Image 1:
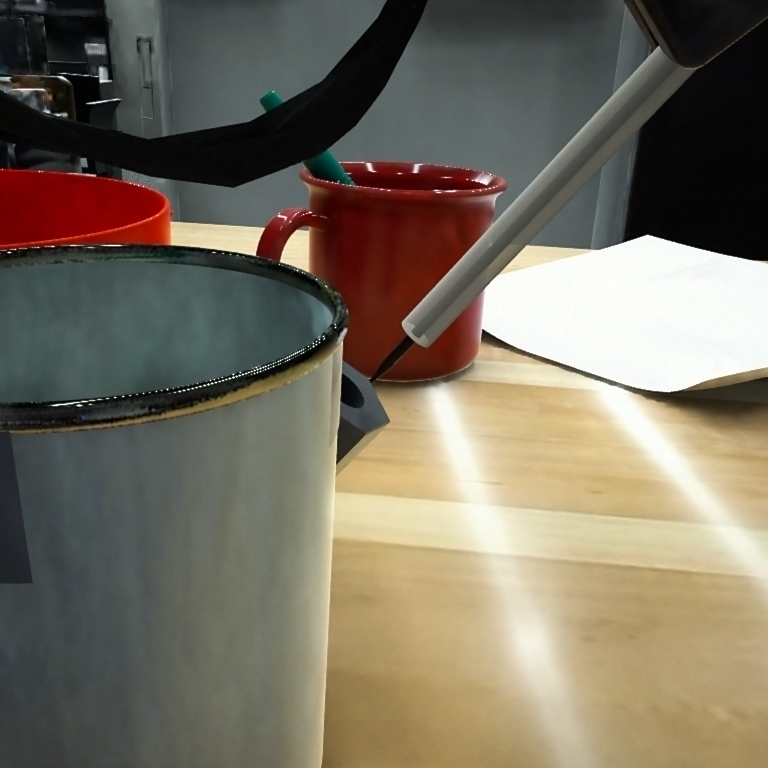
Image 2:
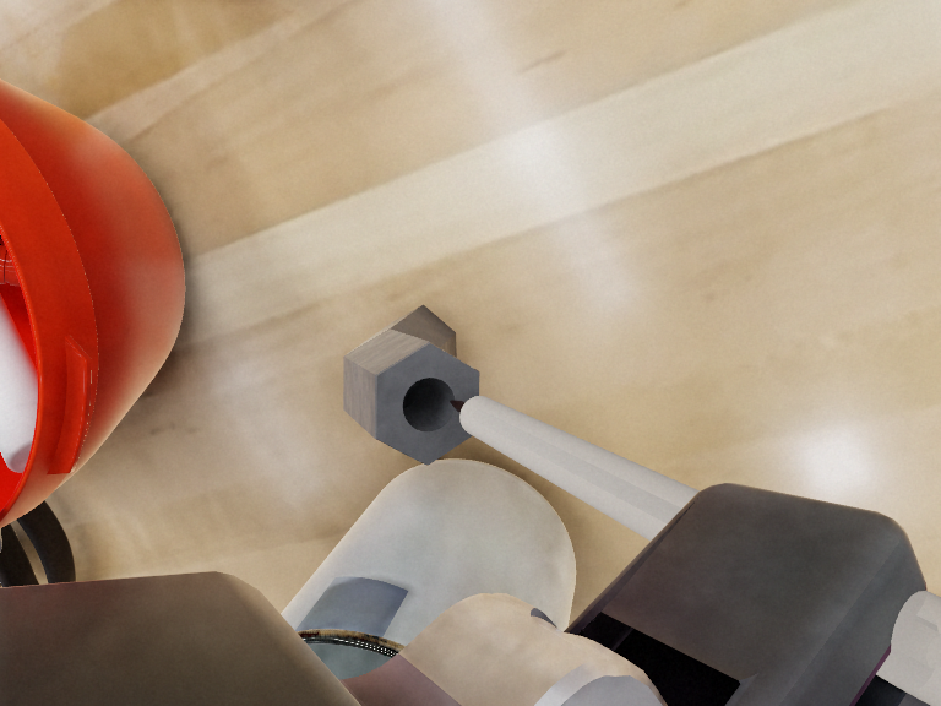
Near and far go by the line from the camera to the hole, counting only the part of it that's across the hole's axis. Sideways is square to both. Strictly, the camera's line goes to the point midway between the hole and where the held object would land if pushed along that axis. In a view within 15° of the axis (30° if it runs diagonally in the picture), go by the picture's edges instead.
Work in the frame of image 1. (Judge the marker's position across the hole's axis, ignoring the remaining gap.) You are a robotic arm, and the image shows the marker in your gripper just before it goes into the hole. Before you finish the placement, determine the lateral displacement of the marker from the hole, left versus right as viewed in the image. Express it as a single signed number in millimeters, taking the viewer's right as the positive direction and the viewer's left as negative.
+3.6 mm

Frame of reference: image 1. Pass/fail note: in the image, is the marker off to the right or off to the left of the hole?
Off to the right
